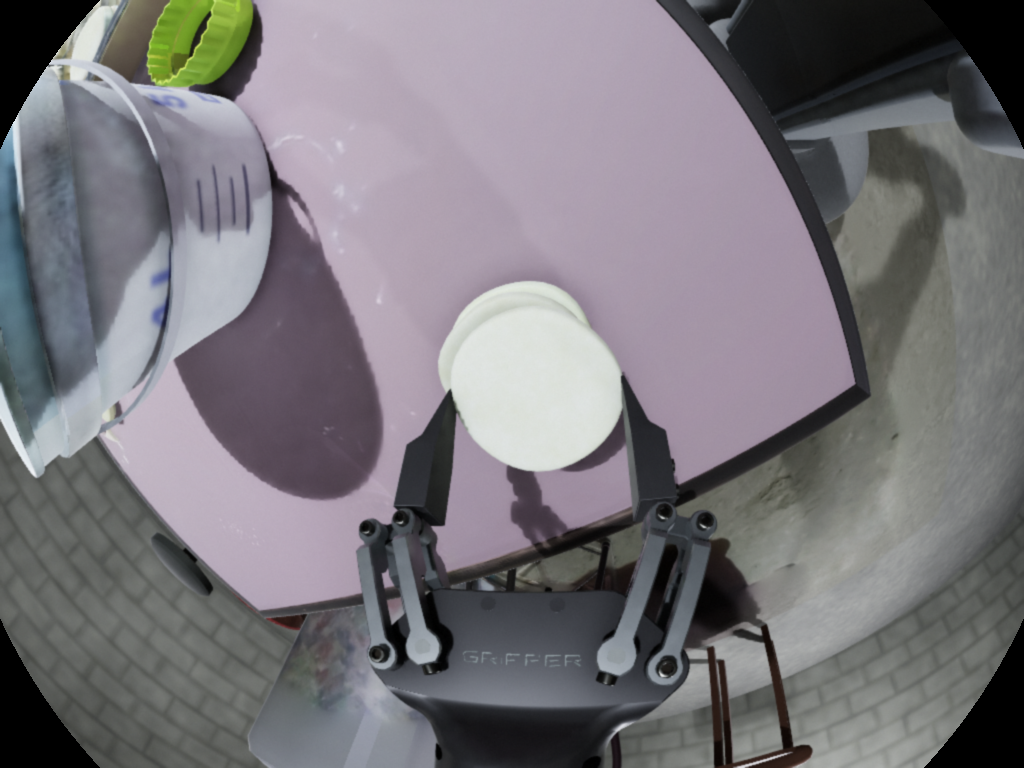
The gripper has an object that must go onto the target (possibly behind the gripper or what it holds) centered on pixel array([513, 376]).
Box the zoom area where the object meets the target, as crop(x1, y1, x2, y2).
crop(380, 230, 730, 580)
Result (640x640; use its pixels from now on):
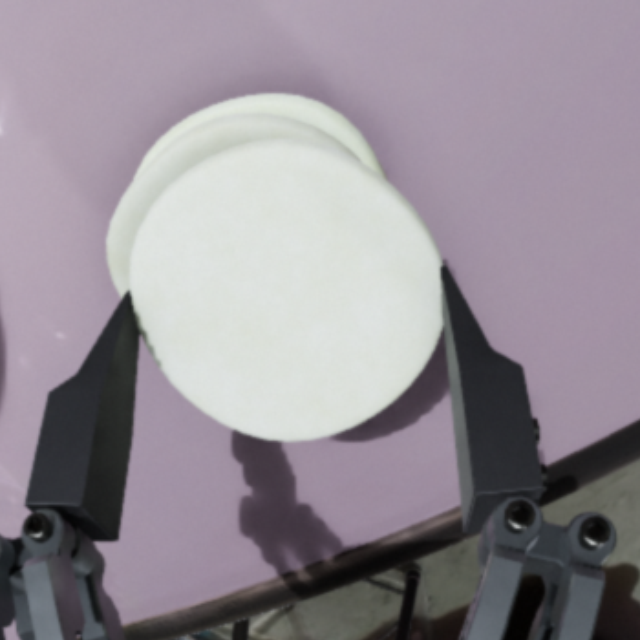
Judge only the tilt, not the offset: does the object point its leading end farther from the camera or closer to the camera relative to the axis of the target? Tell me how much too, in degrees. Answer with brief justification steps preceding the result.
If it were straight, the object would be seen about 28° from end-on
It's seen about 20° from end-on
Its rear end leans 28 - 20 = 8° closer to the camera, so its leading end points farther from the camera
Answer: Farther, 8 degrees
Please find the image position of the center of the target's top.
(244, 268)
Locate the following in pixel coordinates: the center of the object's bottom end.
(286, 291)
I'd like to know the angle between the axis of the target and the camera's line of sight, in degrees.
28 degrees
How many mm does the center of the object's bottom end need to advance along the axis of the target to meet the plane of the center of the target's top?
8.6 mm
